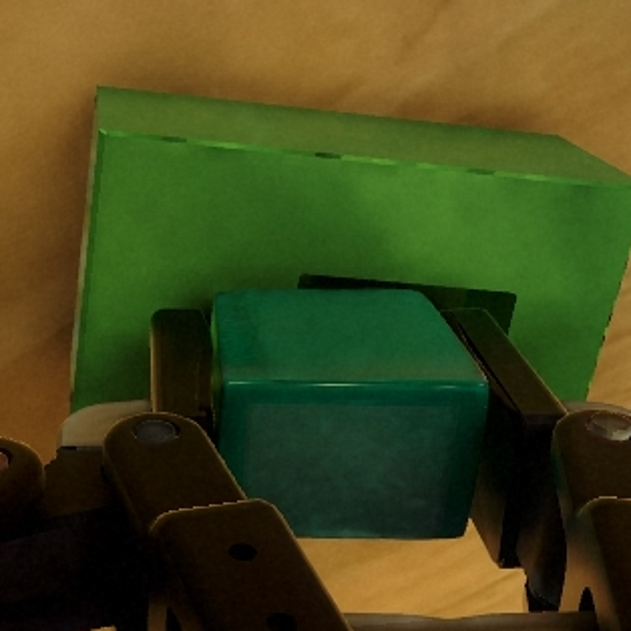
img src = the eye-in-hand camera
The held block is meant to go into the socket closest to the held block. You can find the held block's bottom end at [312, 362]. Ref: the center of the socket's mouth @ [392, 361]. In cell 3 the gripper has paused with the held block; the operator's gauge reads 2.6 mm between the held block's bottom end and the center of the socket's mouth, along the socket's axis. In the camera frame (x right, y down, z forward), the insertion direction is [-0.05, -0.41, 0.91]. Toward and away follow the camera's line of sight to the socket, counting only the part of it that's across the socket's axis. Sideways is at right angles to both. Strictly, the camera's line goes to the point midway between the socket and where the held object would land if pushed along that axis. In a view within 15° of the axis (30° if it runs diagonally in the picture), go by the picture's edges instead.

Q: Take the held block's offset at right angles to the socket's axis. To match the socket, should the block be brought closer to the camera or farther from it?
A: Farther
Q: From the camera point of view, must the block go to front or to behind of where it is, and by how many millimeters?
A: To behind, 7.9 mm
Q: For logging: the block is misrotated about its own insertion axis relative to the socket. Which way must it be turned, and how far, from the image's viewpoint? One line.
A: clockwise 6 degrees
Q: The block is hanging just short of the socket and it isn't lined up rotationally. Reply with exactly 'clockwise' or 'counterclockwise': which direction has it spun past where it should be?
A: counterclockwise
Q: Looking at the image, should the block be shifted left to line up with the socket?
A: No
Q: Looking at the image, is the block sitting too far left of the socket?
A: Yes
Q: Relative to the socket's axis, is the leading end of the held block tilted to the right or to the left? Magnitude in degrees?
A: Right, 3°
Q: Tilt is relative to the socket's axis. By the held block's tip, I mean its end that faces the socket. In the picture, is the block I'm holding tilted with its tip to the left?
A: No
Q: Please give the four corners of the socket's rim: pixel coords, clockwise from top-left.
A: [299, 272], [519, 293], [479, 444], [271, 427]
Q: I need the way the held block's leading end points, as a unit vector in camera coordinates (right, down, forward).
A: [0.00, -0.41, 0.91]
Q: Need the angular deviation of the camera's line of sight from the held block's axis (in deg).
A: 25°
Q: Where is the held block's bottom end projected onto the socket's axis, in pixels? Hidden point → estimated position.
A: [396, 368]
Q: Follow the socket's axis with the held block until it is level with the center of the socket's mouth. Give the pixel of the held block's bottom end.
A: [309, 355]
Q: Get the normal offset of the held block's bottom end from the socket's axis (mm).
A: 13.5 mm
